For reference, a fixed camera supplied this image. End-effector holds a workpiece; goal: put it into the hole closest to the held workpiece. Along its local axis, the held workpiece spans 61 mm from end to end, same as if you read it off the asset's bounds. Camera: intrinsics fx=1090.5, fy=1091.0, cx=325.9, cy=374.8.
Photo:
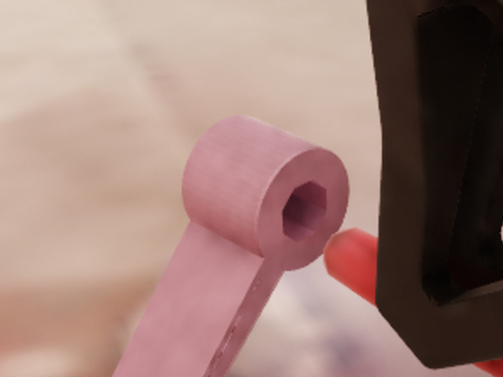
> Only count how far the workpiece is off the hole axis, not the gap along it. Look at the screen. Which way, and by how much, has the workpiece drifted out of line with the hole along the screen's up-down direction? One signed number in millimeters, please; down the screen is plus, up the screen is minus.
+2.9 mm

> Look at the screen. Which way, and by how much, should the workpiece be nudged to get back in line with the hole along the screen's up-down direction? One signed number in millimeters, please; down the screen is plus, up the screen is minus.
-2.9 mm

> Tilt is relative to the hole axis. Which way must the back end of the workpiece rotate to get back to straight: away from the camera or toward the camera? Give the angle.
Toward the camera, 6°

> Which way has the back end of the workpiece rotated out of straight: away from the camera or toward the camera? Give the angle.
Away from the camera, 6°

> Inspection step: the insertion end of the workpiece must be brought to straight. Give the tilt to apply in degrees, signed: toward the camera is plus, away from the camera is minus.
-6°

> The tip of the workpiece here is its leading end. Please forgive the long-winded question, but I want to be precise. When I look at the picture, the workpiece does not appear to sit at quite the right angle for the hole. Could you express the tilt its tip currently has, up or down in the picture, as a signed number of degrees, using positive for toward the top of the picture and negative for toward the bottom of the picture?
+5°

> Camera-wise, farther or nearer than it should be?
Farther

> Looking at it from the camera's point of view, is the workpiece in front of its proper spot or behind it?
behind
